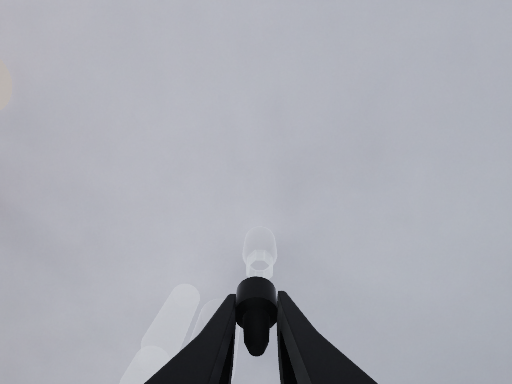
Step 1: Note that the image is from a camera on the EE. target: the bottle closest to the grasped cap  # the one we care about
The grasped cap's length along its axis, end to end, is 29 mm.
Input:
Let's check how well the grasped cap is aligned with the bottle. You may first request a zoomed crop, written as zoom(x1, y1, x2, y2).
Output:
zoom(180, 210, 320, 350)
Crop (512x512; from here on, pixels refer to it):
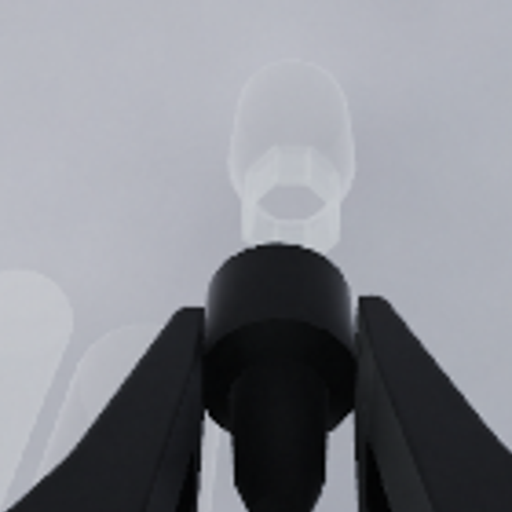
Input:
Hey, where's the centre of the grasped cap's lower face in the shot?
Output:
[278, 302]
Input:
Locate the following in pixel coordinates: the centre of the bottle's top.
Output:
[290, 221]
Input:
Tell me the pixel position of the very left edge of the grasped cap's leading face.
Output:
[205, 301]
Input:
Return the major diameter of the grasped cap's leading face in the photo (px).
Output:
147 px
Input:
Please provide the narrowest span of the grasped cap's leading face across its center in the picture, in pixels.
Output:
118 px
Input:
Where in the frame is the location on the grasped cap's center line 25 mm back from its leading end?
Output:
[276, 477]
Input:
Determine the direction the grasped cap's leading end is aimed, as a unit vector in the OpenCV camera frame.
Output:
[0.01, -0.32, 0.95]
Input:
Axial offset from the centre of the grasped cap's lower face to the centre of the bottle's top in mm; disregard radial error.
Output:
10 mm
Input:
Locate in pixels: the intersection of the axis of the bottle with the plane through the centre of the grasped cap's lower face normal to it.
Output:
[290, 259]
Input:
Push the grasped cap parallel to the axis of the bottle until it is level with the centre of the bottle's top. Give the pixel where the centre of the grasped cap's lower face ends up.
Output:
[279, 262]
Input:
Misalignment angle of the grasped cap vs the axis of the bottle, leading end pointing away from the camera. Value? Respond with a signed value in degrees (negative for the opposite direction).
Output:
-10
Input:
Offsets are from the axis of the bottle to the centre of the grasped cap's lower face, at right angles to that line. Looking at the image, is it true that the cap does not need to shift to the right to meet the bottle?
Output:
No
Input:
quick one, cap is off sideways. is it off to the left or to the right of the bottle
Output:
to the left
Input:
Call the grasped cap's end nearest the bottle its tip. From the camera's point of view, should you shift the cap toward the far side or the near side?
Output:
The near side
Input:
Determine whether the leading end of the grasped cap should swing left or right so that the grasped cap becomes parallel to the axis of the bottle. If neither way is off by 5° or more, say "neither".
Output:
neither
